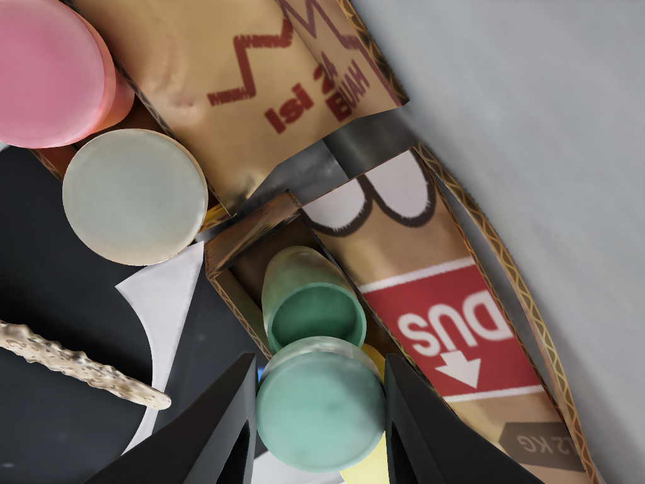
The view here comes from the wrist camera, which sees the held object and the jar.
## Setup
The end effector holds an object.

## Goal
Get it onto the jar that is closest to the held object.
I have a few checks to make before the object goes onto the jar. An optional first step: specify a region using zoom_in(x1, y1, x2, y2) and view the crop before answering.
zoom_in(130, 124, 490, 484)
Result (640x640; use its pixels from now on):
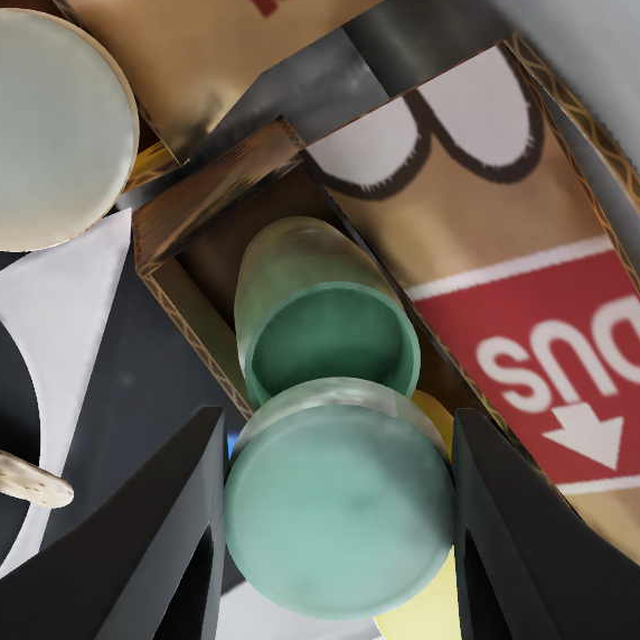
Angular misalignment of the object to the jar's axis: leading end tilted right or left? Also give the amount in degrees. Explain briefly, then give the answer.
Leading end at x=339, y=482
10 mm back along its center line: x=339, y=521
If it were straight, that would be at x=352, y=523
The difference has a component of 11.5 px left
At about 8.0 px/mm, that's 11.5 / 8.0 = 1.4 mm
Its tail end leans asin(1.4 / 10) = 8° that way, so its leading end points right
So: 8 deg right
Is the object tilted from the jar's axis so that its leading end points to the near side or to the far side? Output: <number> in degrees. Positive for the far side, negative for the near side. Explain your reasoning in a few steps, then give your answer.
Leading end at x=339, y=482
10 mm back along its center line: x=339, y=521
If it were straight, that would be at x=352, y=523
The difference has a component of 5.8 px to the near side
At about 7.0 px/mm, that's 5.8 / 7.0 = 0.8 mm
Its tail end leans asin(0.8 / 10) = 5° that way, so its leading end points to the far side
So: 5
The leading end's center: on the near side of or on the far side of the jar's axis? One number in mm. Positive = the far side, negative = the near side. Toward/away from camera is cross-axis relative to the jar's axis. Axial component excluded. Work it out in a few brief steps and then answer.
Leading end at x=339, y=482, jar at x=333, y=366
Gap along the axis ≈ 7.3 mm
Pushed straight on, it lands at x=332, y=456
Its miss has a component of 83.4 px to the far side
Scale that way ≈ 6.37 px/mm
Offset = 83.4 / 6.37 = 13.1 mm
So: 13.1
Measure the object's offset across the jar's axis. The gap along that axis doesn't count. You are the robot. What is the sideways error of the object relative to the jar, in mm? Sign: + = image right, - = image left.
-4.3 mm
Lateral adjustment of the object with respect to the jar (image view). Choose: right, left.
Right
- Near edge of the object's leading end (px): x=306, y=380
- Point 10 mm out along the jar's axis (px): x=345, y=396
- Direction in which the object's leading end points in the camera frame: [0.00, -0.19, 0.98]
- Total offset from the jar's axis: 13.8 mm
